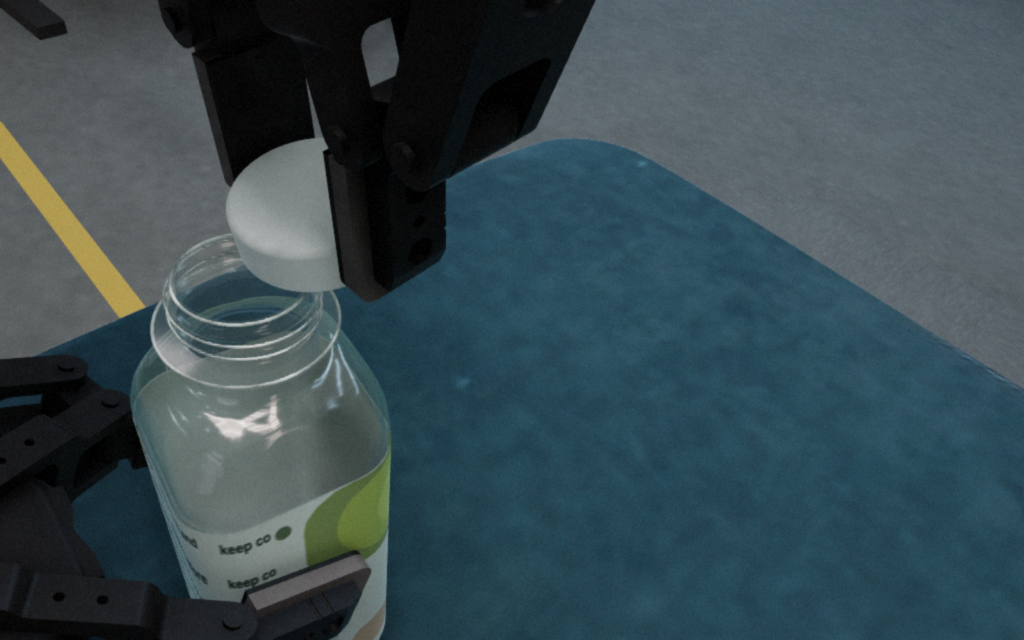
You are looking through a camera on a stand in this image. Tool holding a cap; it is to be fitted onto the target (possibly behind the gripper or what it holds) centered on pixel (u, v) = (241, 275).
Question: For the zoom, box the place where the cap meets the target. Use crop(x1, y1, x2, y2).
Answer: crop(150, 70, 680, 600)
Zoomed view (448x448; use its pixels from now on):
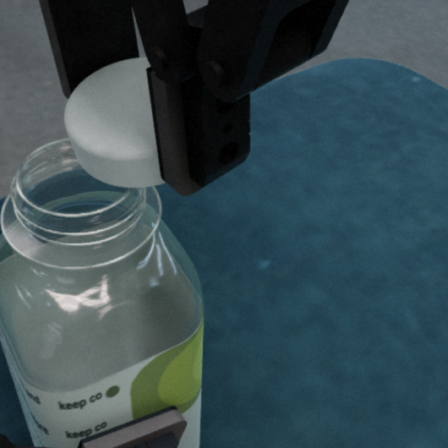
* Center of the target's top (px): [77, 173]
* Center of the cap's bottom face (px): [146, 134]
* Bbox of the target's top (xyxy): [14, 136, 138, 215]
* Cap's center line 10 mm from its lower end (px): [138, 107]
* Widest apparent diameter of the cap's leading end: 144 px
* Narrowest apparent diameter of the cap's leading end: 99 px
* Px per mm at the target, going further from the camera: 2.4
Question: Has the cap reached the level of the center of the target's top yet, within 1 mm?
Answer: No
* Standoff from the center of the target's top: 0.0087 m
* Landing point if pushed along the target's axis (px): [147, 158]
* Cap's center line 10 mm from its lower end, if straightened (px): [144, 104]
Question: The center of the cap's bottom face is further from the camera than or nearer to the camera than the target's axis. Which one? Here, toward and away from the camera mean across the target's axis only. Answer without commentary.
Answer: Further
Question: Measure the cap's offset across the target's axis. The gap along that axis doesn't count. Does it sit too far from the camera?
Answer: Yes.
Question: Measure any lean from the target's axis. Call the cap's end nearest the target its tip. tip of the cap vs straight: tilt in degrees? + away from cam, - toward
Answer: +5.1°
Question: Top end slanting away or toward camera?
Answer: toward
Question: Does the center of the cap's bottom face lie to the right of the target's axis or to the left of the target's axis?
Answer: Right
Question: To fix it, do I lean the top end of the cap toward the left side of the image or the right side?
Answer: Right side
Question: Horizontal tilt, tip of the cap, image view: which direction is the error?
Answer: Right
